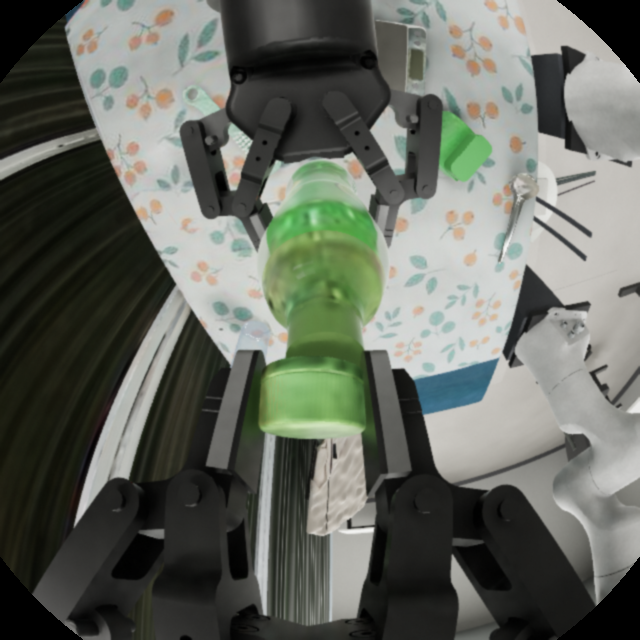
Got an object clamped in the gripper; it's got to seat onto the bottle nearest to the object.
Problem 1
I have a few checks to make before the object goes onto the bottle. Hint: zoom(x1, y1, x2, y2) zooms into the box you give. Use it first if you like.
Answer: zoom(190, 280, 400, 490)
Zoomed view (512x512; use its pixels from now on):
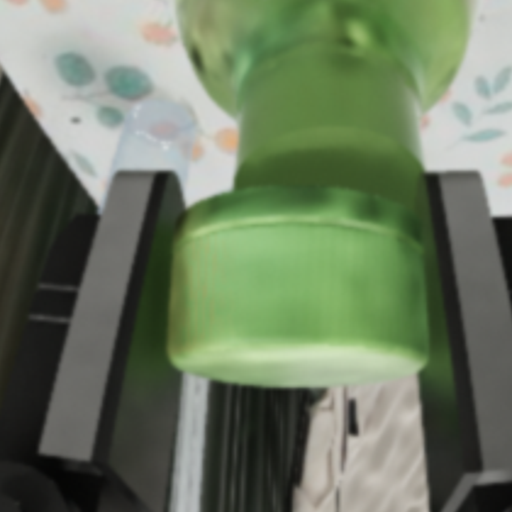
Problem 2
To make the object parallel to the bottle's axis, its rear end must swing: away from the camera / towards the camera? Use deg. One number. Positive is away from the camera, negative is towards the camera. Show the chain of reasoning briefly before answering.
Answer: If it were straight, the object would be seen about 53° from end-on
It's seen about 69° from end-on
Its rear end leans 69 - 53 = 16° away from the camera, so its leading end points towards the camera
So: -16
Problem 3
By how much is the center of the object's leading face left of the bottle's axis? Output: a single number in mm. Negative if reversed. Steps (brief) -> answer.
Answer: Leading end at [299, 236], bottle at [330, 197]
Gap along the axis ≈ 6.1 mm
Pushed straight on, it lands at [300, 198]
Its miss has a component of 30.6 px left
Scale that way ≈ 7.81 px/mm
Offset = 30.6 / 7.81 = 3.9 mm
So: 3.9
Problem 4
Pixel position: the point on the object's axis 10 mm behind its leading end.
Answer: [298, 315]
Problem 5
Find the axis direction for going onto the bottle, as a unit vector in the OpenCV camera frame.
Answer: [0.00, -0.66, 0.75]
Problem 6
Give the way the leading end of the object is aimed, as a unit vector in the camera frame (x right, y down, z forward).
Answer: [0.00, -0.84, 0.54]
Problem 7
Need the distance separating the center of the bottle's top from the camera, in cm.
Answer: 8.6 cm
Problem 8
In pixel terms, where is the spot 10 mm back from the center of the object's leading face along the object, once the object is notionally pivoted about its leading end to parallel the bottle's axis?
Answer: [297, 306]
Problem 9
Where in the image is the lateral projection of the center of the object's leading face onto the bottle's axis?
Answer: [331, 235]
